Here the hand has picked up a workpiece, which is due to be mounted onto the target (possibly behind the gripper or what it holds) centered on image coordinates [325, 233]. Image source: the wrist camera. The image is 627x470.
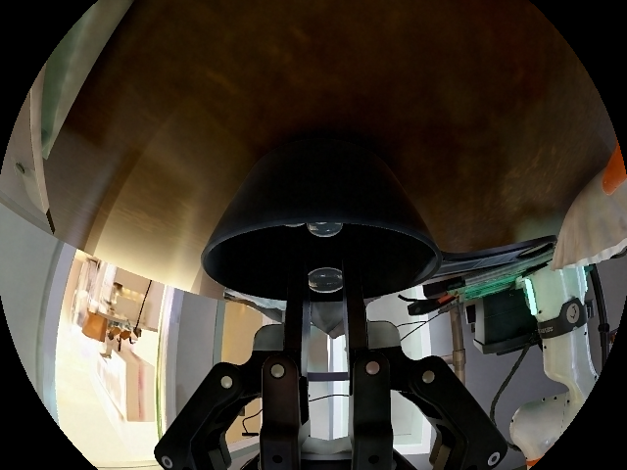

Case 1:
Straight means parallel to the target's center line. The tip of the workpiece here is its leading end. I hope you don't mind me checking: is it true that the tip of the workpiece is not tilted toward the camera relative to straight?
Yes
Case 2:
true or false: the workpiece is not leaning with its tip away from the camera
false
